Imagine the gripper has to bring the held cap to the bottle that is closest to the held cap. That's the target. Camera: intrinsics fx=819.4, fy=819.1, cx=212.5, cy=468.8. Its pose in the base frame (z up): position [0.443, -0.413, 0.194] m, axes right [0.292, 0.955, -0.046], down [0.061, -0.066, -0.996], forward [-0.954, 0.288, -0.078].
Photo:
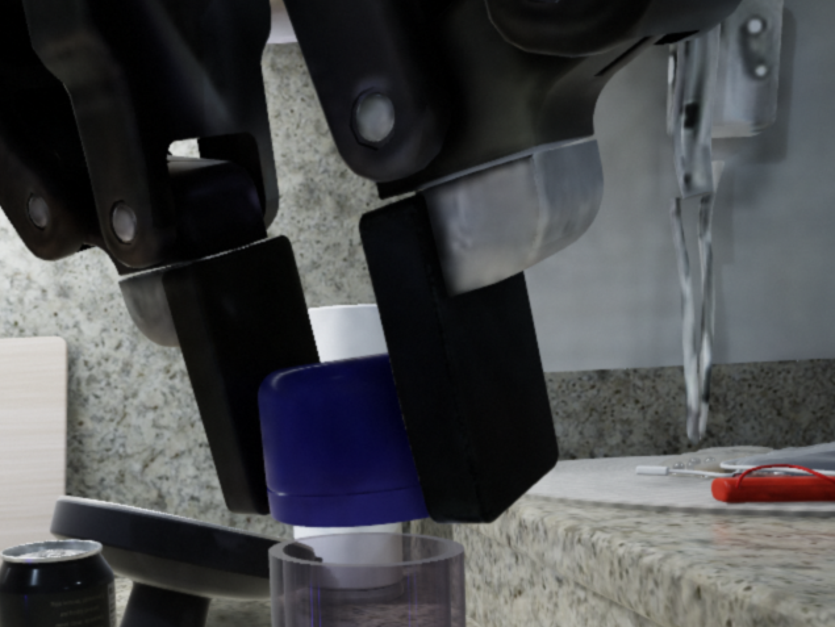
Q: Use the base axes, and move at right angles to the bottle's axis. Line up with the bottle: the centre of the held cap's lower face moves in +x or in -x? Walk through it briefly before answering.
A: Move right ≈ -2.1 mm, along [0.46, 0.89, 0.00]
Move away from the camera ≈ -5.4 mm, along [-0.89, 0.46, 0.00]
x: -2.1 × 0.46 + -5.4 × -0.89 = 3.8 mm
=> +x
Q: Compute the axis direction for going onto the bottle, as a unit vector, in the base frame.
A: [0.00, 0.00, -1.00]
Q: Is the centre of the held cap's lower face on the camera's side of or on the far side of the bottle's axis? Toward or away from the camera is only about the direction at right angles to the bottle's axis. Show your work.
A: Leading end at (379, 502), bottle at (364, 547)
Gap along the axis ≈ 5.3 mm
Pushed straight on, it lands at (380, 540)
Its miss has a component of 6.9 px away from the camera
Scale that way ≈ 1.29 px/mm
Offset = 6.9 / 1.29 = 5.3 mm
=> far side
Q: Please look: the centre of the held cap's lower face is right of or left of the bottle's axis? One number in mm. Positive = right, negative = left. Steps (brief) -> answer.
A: Leading end at (379, 502), bottle at (364, 547)
Gap along the axis ≈ 5.3 mm
Pushed straight on, it lands at (380, 540)
Its miss has a component of 16.0 px right
Scale that way ≈ 7.56 px/mm
Offset = 16.0 / 7.56 = 2.1 mm
=> 2.1
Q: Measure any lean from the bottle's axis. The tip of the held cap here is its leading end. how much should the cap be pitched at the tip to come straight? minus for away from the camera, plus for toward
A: +4°
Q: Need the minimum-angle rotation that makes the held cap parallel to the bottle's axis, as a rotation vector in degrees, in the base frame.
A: [-6, -1, 0]
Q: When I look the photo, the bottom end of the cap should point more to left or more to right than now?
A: left
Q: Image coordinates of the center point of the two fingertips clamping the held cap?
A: (384, 494)
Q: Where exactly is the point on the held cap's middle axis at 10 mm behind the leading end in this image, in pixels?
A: (370, 430)
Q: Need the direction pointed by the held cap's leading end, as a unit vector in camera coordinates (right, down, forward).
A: [0.15, 0.98, 0.12]
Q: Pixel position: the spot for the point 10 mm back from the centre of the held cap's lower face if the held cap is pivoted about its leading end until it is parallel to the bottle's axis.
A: (376, 429)
